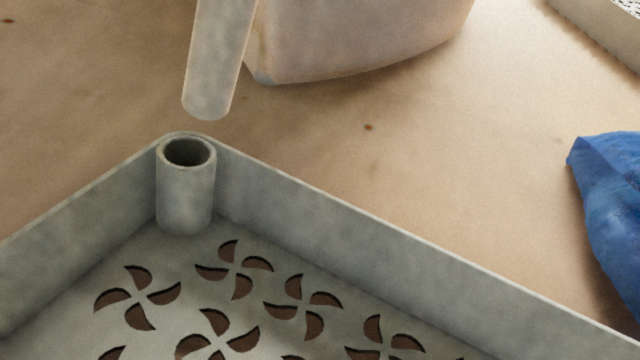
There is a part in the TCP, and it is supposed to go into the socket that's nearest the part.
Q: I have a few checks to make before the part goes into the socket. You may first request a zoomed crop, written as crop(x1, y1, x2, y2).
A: crop(80, 0, 320, 240)
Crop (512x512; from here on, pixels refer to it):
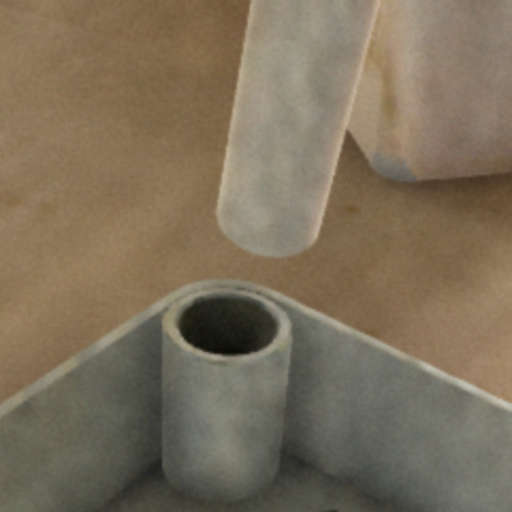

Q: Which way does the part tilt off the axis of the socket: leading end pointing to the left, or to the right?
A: left

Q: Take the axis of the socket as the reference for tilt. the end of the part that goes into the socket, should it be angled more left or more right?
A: right

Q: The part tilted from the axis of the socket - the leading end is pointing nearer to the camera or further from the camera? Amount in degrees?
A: 12° further

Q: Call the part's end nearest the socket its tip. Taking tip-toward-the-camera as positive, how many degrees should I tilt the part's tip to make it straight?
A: 12 degrees

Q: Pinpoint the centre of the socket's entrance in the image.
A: (228, 323)

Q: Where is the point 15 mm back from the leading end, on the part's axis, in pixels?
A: (288, 126)

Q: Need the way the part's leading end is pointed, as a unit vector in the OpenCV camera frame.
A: [-0.31, 0.60, 0.74]

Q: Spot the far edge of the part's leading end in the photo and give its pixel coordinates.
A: (270, 187)

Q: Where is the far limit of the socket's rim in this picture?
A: (230, 295)

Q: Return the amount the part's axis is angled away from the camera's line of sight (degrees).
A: 46

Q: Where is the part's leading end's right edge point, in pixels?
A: (318, 229)

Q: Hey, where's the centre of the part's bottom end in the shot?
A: (268, 221)

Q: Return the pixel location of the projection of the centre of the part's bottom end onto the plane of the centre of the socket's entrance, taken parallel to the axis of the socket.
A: (260, 322)
